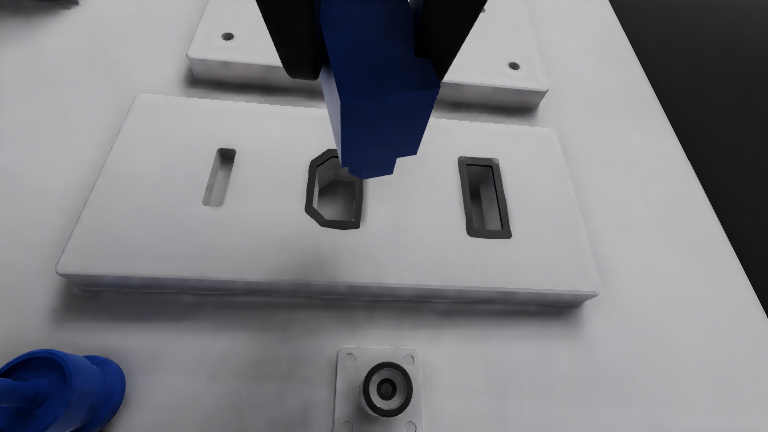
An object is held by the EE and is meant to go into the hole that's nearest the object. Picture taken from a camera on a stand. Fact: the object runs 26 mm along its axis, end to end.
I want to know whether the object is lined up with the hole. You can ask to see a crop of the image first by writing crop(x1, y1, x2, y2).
crop(110, 0, 470, 360)
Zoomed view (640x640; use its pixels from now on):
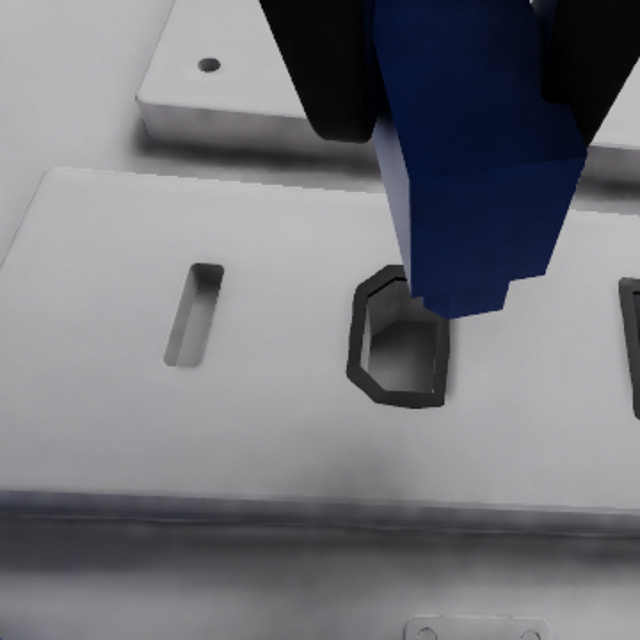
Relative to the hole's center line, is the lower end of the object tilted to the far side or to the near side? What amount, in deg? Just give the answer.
8° to the far side
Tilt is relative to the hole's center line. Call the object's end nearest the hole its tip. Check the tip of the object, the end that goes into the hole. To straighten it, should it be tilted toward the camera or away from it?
Toward the camera
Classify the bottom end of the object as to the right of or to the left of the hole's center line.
Right
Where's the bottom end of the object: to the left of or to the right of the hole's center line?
Right
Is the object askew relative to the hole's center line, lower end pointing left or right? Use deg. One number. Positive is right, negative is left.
1
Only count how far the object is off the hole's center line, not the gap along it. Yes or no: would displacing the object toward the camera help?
No
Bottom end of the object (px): (447, 250)
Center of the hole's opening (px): (400, 331)
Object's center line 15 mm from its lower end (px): (455, 154)
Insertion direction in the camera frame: [-0.11, 0.48, 0.87]
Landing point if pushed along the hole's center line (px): (439, 346)
